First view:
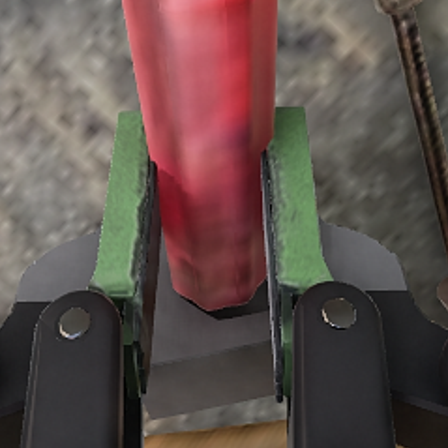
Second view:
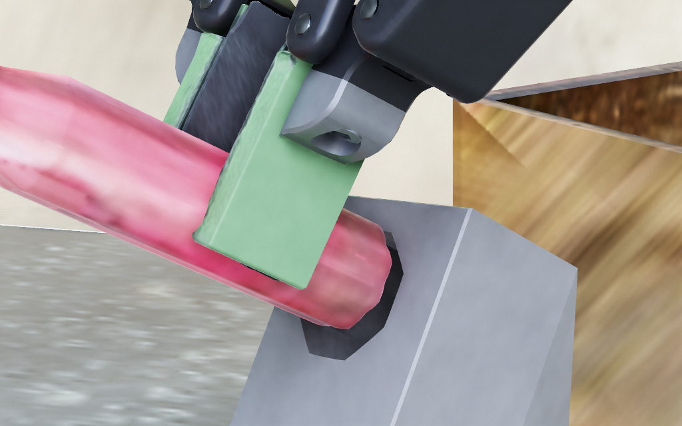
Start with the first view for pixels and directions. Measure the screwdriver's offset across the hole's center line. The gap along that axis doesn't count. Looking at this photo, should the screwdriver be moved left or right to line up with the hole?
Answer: It should be moved right.

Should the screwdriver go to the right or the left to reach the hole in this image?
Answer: The right

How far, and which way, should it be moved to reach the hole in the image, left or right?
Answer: 3.0 mm right

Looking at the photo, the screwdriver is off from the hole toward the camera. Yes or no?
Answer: Yes

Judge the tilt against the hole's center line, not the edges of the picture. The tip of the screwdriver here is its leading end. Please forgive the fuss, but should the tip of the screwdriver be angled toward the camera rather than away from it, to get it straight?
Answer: No
